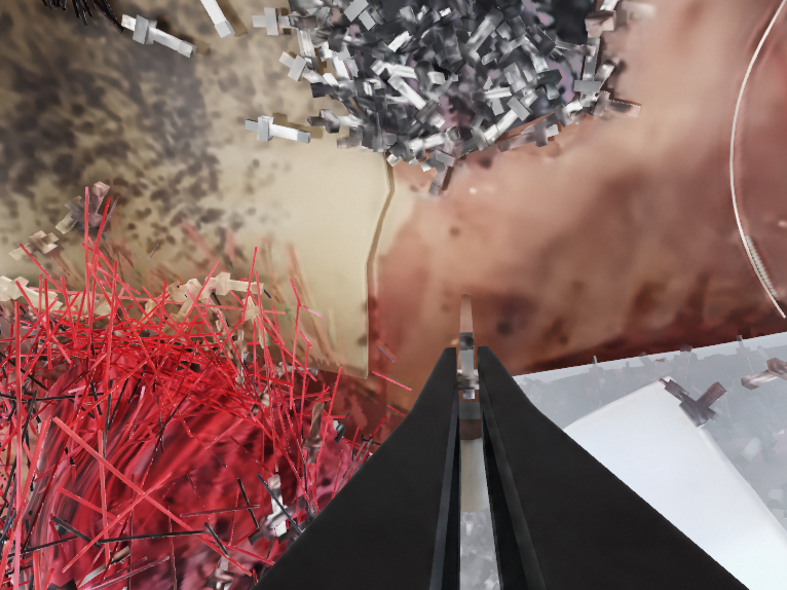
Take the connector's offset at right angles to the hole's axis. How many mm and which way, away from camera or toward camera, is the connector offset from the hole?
2.3 mm away from the camera.
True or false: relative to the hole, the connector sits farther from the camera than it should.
True
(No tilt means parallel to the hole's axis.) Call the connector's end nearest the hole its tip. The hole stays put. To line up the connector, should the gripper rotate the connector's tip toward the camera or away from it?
Rotate the tip 2° away from the camera.
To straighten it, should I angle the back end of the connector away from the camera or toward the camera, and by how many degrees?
Toward the camera, 2 degrees
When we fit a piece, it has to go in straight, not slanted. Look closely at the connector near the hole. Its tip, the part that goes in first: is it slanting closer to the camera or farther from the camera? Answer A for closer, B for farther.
A
